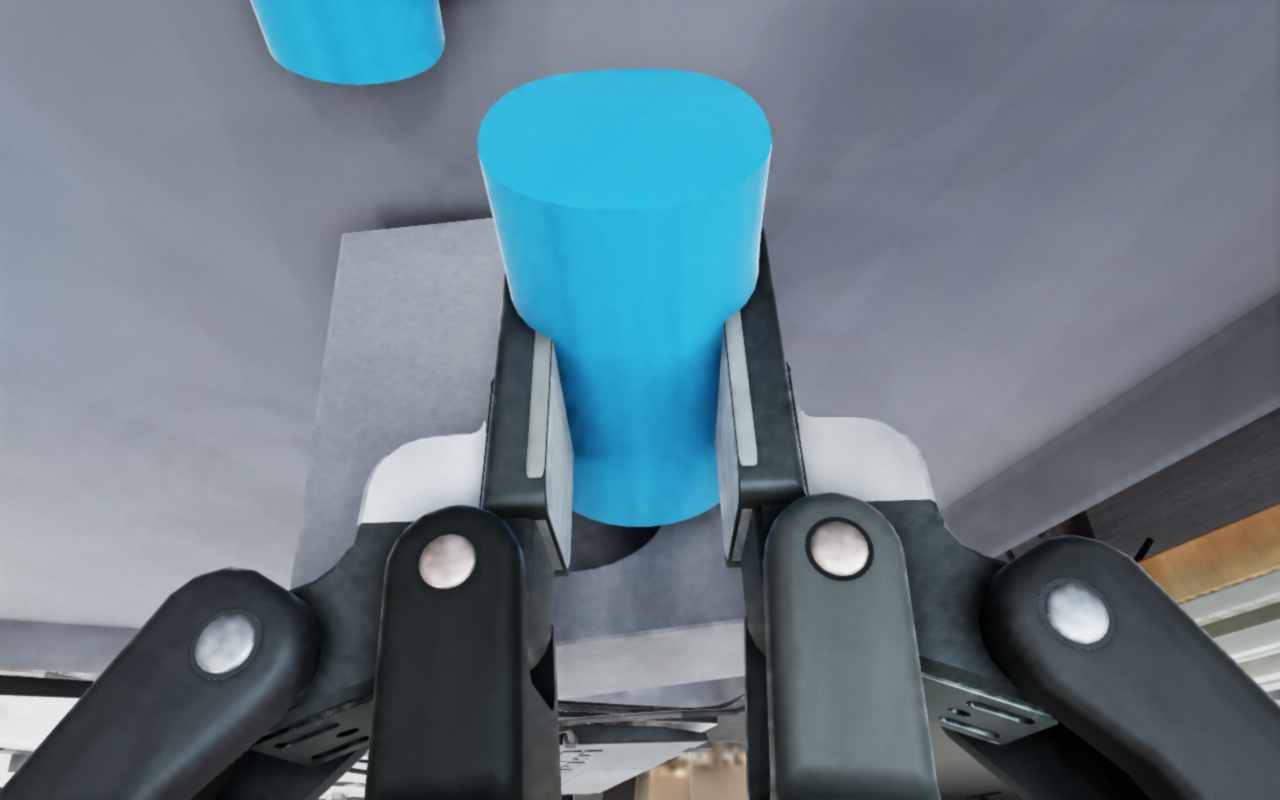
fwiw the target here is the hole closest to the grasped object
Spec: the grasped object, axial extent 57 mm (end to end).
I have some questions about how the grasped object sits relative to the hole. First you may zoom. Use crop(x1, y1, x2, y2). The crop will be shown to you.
crop(290, 0, 1080, 790)
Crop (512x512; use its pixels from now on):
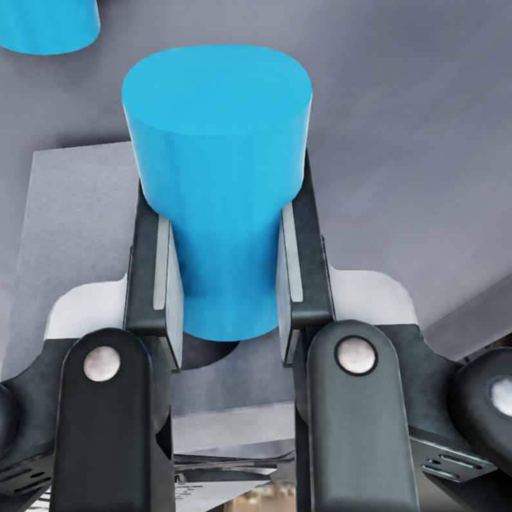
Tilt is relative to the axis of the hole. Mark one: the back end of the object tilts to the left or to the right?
right
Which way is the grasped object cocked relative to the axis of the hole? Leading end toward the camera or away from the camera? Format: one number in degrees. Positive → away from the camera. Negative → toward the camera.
-4
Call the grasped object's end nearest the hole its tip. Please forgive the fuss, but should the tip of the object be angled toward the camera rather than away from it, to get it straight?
No
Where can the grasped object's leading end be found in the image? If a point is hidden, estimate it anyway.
[229, 296]
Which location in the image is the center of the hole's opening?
[184, 324]
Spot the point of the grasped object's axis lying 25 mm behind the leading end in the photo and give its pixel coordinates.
[228, 228]
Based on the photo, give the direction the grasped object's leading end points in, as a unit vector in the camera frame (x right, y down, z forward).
[0.01, 0.61, 0.79]
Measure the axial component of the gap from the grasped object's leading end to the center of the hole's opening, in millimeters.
12.1 mm
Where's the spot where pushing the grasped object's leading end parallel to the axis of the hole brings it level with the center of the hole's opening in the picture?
[230, 318]
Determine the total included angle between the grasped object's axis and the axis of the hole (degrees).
5°
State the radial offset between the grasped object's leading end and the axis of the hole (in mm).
12.2 mm
